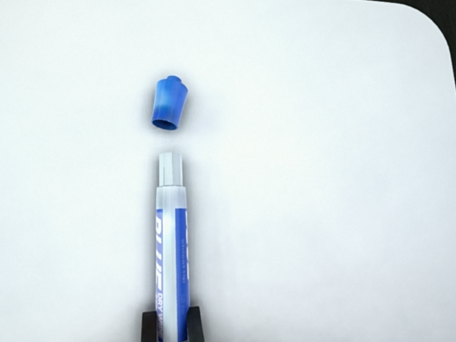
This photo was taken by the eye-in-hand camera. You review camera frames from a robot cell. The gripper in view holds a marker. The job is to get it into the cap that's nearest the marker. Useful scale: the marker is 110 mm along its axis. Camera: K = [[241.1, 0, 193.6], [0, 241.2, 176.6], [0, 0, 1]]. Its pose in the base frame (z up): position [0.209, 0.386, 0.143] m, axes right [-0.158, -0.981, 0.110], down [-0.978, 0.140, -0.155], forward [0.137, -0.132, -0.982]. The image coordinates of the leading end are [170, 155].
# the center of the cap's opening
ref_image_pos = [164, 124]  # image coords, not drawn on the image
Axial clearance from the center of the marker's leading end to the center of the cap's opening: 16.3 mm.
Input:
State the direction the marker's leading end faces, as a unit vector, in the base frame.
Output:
[0.99, -0.13, -0.01]

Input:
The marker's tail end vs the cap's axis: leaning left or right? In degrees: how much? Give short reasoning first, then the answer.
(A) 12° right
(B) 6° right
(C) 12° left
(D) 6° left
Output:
Leading end at [170, 155]
50 mm back along its center line: [171, 244]
If it were straight, that would be at [152, 243]
The difference has a component of 19.2 px right
At about 1.85 px/mm, that's 19.2 / 1.85 = 10.4 mm
Its tail end leans asin(10.4 / 50) = 12° that way, so its leading end points left
Answer: A

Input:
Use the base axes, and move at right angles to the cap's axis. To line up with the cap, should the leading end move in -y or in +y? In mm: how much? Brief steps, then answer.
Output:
Move right ≈ -6.9 mm, along [-0.33, -0.94, -0.06]
Move away from the camera ≈ -1.7 mm, along [0.02, 0.06, -1.00]
y: -6.9 × -0.94 + -1.7 × 0.06 = 6.4 mm
Answer: +y, 6.4 mm

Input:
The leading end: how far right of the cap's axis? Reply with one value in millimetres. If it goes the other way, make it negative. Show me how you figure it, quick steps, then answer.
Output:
Leading end at [170, 155], cap at [164, 124]
Gap along the axis ≈ 16.3 mm
Pushed straight in, it lands at [176, 128]
Its miss has a component of 12.1 px right
Scale that way ≈ 1.74 px/mm
Offset = 12.1 / 1.74 = 7.0 mm
Answer: 7.0

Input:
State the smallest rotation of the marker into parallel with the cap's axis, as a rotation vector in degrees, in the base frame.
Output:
[0, -1, -12]

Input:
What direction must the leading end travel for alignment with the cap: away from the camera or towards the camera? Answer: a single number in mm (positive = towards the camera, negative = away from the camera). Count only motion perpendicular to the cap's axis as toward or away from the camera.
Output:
1.7

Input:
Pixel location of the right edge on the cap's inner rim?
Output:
[176, 127]

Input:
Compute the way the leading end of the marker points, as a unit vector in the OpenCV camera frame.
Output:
[-0.03, -0.99, 0.16]

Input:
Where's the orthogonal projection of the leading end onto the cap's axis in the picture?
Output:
[158, 151]
